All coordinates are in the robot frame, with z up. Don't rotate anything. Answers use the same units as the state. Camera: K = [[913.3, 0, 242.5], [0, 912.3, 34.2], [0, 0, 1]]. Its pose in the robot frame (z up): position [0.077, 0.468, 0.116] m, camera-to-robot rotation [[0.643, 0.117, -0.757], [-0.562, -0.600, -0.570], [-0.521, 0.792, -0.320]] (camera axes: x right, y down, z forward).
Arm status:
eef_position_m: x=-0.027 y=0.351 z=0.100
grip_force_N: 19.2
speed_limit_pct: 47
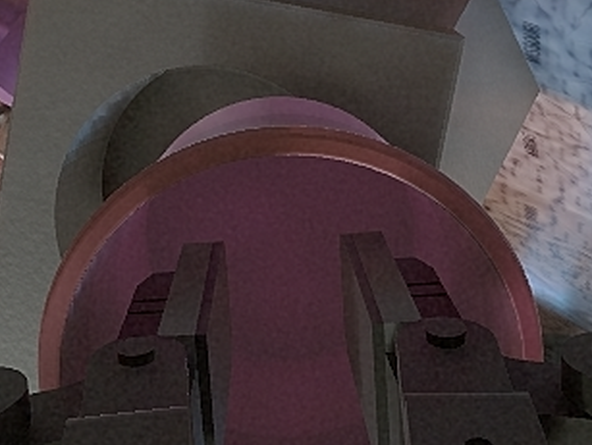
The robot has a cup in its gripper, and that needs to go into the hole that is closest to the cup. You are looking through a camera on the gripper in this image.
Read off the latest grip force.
19.2 N
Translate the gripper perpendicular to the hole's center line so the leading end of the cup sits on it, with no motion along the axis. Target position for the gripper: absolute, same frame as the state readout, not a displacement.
x=-0.040 y=0.358 z=0.108
